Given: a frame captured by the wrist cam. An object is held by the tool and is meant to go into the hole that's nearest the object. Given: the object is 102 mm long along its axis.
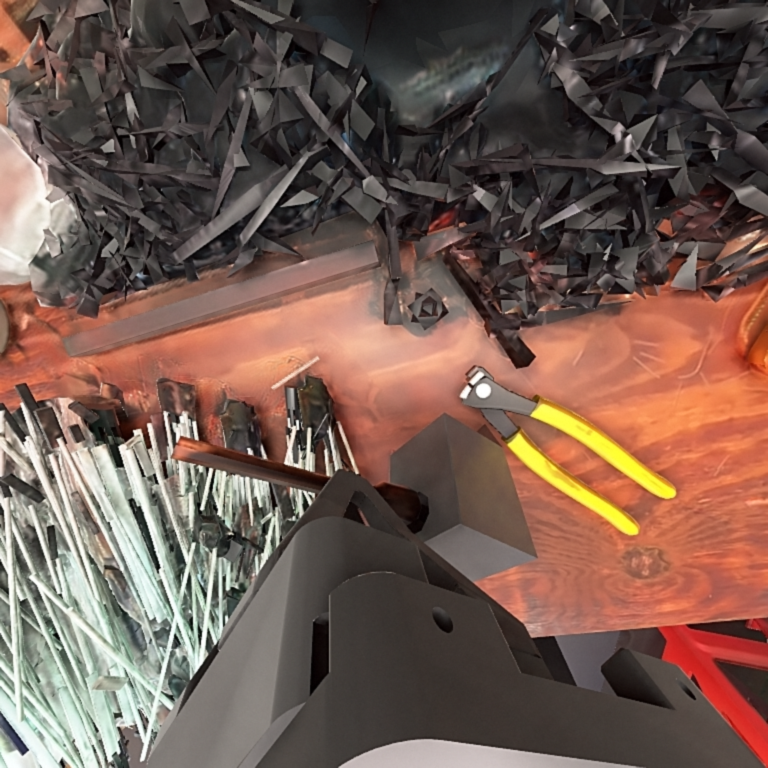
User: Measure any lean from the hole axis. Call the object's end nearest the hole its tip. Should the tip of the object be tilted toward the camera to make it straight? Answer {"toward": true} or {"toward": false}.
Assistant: {"toward": true}
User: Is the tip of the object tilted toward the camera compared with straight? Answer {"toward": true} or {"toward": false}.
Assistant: {"toward": false}
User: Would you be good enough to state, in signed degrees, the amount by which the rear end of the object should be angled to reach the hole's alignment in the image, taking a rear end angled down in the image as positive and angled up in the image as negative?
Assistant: -7°
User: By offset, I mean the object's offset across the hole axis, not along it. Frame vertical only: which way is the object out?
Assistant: Toward the top
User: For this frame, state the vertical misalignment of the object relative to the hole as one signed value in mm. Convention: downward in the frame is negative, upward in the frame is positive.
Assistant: +2 mm
